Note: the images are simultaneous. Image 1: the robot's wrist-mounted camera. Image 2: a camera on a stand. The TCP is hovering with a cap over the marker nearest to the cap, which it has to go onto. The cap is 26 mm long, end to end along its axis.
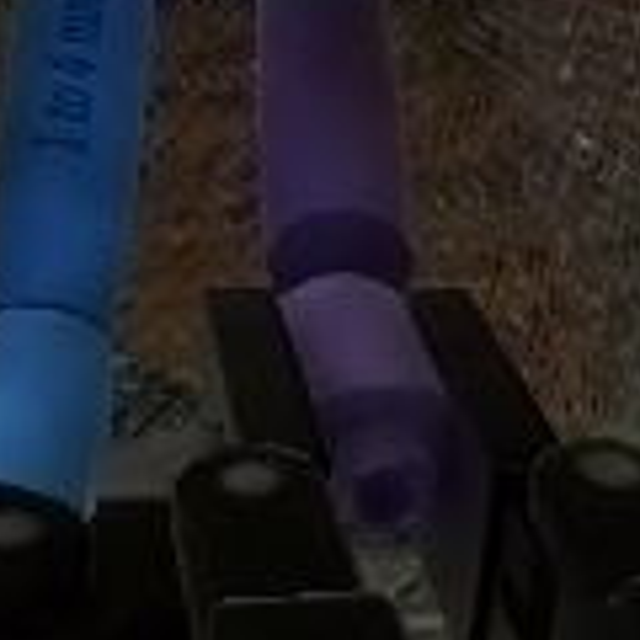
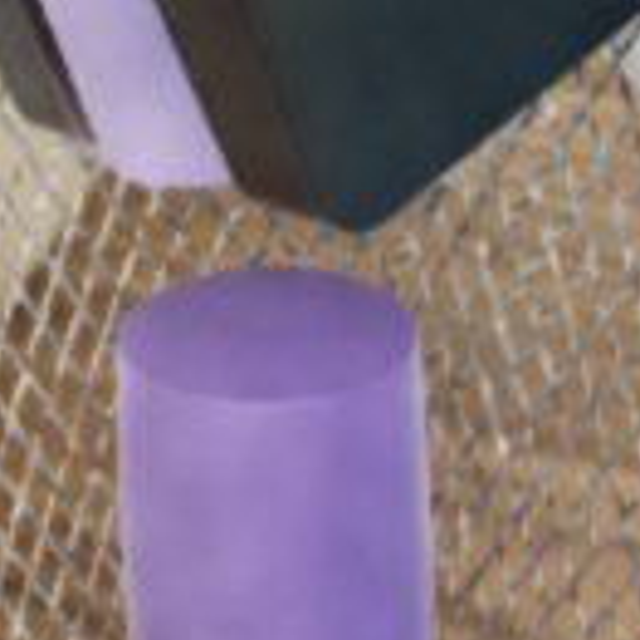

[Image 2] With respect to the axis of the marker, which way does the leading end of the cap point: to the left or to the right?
Right

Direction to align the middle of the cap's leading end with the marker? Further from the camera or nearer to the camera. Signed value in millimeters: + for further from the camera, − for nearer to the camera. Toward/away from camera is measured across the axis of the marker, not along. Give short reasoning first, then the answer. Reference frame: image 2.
Image 2: leading end at (263, 116), marker at (266, 327)
Image 1: leading end at (336, 338), marker at (339, 266)
Let g be the gap along the axis, d the offset away from image 2's camera, and s the offset to the right in image 2
s ≈ 0.0 mm
In image 2 it looks 10.0 mm out along the axis: 0.9 g + 0.44 d = 10.0
In image 1 it looks -0.5 mm across the axis (right is positive): 0.73 d - 0.69 s = -0.5
Solving: g = 11.4 mm, d = -0.7 mm
Answer: 0.7

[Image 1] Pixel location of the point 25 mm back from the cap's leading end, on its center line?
(383, 490)

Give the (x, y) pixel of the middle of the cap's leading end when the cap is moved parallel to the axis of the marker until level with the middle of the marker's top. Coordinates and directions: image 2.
(267, 333)

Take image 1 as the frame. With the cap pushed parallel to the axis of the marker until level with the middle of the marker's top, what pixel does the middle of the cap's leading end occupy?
(335, 263)
